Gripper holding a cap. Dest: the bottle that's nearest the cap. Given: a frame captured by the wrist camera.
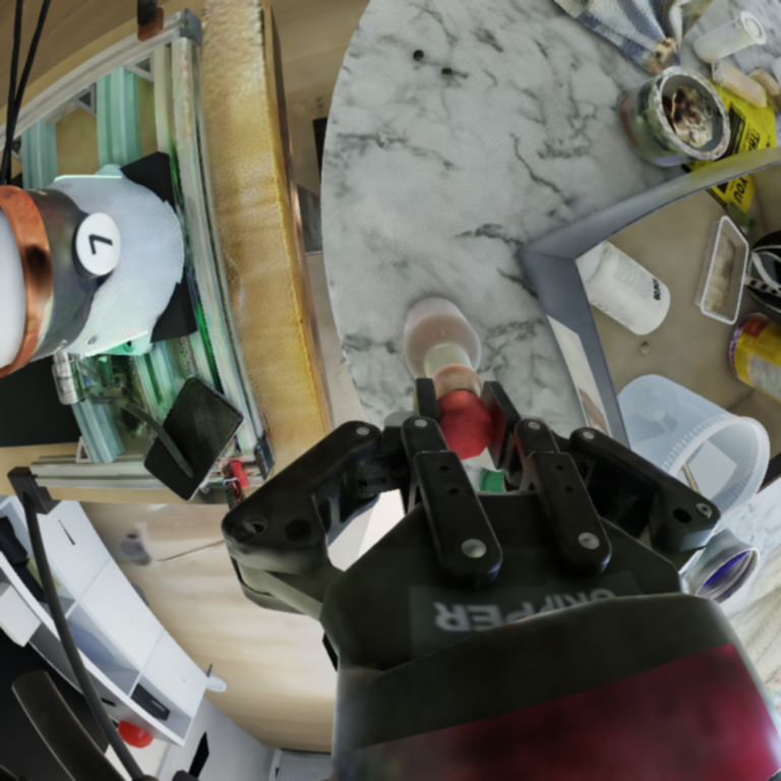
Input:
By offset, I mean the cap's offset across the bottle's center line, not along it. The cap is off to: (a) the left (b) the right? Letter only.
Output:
a

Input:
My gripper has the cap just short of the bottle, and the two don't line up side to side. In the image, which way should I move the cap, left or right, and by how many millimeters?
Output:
Right, 2.2 mm

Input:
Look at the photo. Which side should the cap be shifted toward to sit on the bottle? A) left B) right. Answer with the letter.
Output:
B

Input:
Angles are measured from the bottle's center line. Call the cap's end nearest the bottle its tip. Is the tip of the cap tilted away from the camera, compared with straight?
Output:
No
